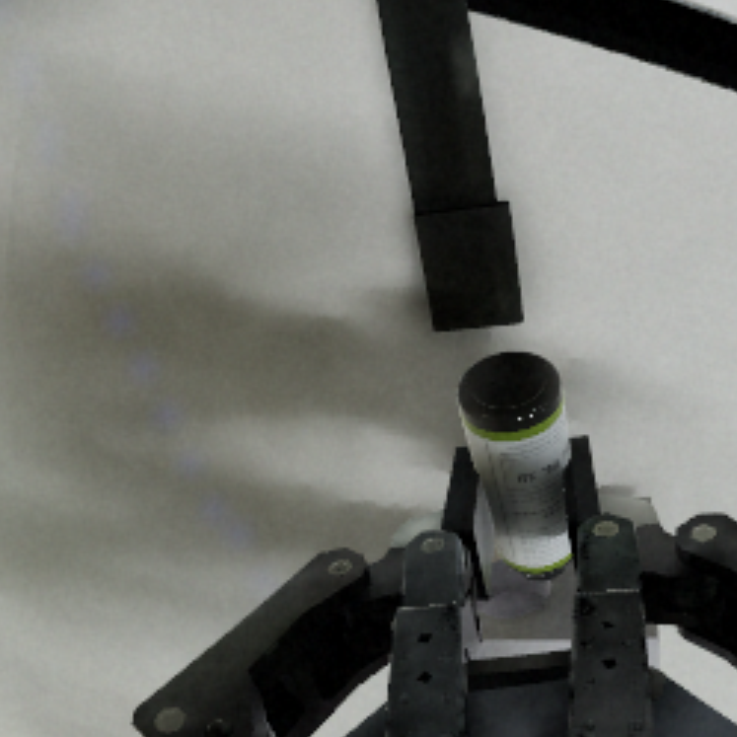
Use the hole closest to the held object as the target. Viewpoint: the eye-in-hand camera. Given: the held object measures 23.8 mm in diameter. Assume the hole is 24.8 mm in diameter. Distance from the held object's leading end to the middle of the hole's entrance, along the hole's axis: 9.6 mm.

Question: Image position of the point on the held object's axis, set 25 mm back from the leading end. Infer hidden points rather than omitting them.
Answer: (531, 506)
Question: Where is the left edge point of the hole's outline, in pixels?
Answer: (468, 593)
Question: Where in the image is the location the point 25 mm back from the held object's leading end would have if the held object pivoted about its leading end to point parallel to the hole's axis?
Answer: (531, 495)
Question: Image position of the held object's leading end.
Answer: (542, 558)
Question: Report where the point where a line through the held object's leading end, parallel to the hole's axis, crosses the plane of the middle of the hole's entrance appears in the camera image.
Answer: (545, 580)
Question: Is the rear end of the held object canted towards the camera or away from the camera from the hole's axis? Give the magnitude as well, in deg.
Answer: 9.9° towards
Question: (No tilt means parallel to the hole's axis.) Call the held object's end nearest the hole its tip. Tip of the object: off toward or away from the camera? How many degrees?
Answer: Away, 9.9°
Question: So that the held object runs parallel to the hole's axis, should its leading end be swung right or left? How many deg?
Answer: 1.5° left
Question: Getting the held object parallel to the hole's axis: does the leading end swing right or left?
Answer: Left
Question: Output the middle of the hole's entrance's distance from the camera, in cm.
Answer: 21.3 cm
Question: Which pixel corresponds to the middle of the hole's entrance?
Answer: (509, 587)
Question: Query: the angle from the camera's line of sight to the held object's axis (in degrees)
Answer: 34.5
